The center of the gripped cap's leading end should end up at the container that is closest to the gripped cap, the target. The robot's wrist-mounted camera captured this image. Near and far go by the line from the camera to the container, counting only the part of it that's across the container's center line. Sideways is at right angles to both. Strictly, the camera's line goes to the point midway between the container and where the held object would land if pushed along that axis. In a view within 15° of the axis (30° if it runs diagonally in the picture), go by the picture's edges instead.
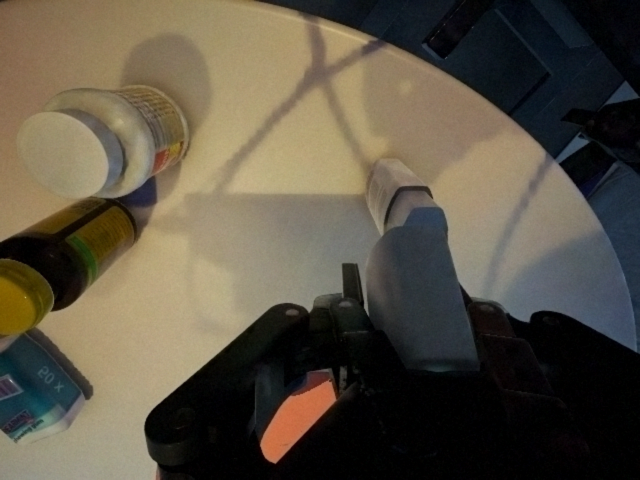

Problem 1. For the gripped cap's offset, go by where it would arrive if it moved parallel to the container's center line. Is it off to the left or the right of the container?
left
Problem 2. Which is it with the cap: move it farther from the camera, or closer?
Move it farther from the camera, 21.4 mm.
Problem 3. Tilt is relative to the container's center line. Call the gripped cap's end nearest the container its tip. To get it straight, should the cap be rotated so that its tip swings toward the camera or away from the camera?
Away from the camera
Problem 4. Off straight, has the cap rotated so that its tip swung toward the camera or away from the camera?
Toward the camera
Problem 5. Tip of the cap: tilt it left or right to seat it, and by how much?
Left by 15°
